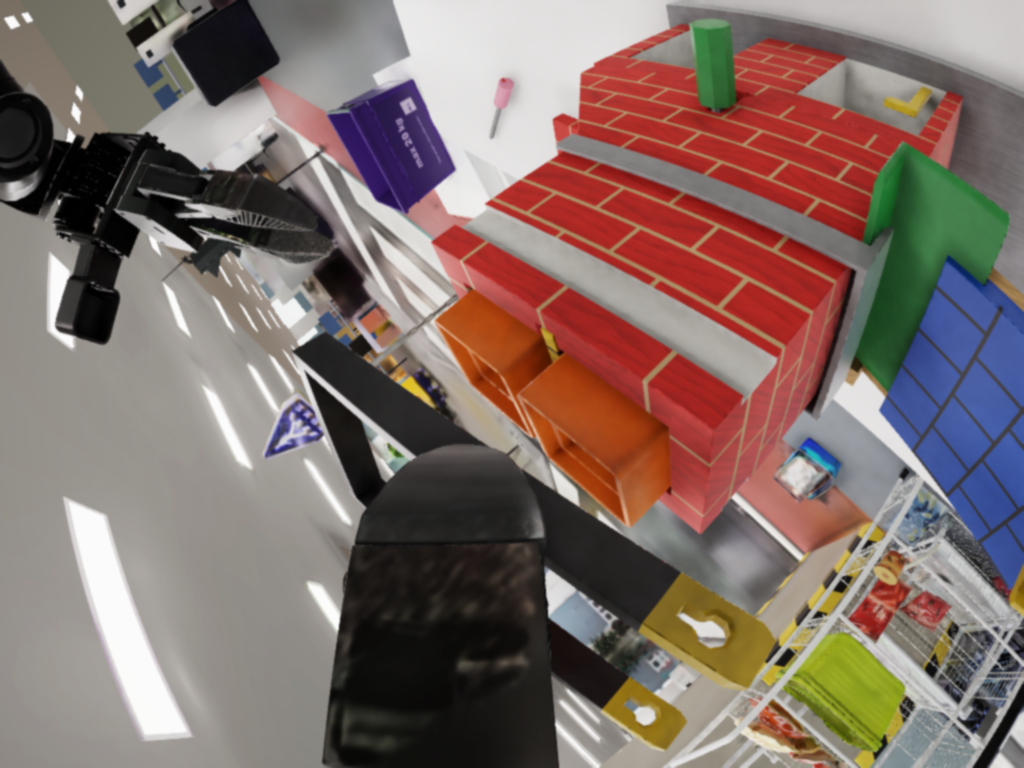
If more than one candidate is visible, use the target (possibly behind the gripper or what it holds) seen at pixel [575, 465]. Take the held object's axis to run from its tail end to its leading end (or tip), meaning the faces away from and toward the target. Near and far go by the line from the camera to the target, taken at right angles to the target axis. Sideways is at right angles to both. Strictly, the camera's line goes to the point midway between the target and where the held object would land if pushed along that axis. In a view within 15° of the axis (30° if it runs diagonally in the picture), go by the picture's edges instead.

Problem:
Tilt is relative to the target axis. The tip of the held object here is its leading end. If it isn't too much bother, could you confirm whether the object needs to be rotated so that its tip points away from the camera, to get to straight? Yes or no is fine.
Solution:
No

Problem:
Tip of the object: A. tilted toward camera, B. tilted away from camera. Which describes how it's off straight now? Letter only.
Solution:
B

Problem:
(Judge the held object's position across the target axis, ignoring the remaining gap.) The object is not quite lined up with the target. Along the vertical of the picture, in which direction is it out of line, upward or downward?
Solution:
Upward

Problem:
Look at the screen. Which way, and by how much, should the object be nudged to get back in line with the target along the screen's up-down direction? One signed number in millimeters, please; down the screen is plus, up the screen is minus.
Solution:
+0.6 mm

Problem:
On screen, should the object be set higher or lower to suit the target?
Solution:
lower
